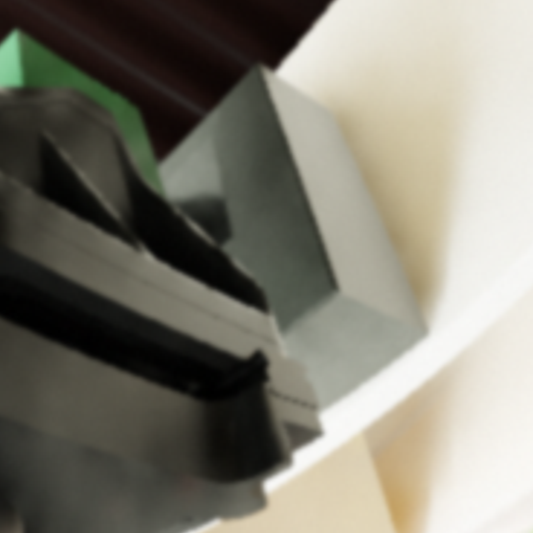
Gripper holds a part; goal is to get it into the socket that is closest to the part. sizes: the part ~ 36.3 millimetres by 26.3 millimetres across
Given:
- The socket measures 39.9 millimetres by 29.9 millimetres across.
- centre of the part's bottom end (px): (114, 191)
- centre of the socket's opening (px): (181, 219)
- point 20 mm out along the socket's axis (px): (120, 185)
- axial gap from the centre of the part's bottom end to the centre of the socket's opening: 25 mm
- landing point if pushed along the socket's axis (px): (193, 233)
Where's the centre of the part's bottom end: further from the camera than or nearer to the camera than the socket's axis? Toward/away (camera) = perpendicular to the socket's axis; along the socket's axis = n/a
nearer
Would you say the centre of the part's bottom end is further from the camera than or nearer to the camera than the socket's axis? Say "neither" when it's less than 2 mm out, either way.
nearer
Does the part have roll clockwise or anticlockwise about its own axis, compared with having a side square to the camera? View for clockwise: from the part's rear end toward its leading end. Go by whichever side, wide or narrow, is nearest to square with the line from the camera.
clockwise
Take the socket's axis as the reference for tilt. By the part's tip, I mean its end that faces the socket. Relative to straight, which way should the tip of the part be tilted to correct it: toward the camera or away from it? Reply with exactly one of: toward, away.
toward
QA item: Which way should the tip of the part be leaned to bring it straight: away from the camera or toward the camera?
The tip should be leaned 10° toward the camera.
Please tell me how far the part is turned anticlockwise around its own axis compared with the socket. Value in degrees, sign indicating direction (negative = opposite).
3
